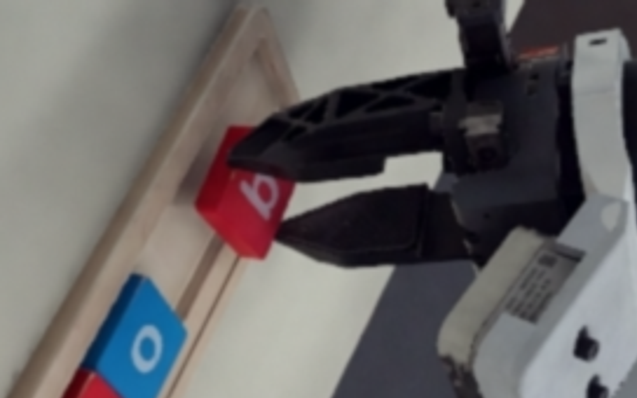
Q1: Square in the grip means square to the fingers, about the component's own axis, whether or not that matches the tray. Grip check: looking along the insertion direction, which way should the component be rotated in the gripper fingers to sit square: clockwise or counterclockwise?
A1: Clockwise

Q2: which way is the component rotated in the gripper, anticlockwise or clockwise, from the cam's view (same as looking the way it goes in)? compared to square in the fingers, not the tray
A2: anticlockwise

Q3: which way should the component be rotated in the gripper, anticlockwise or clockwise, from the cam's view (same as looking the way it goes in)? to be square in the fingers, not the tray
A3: clockwise

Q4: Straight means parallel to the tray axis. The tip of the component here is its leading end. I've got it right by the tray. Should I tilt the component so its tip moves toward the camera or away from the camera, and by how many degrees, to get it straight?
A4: Tip toward the camera, 6°

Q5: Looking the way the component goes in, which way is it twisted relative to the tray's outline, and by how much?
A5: Counterclockwise, 8°

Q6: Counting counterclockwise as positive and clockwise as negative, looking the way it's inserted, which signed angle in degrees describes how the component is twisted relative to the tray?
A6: 8°

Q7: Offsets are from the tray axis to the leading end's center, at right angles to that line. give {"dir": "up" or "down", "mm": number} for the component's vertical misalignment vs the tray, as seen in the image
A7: {"dir": "down", "mm": 3.7}

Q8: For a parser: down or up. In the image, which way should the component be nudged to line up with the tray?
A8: up
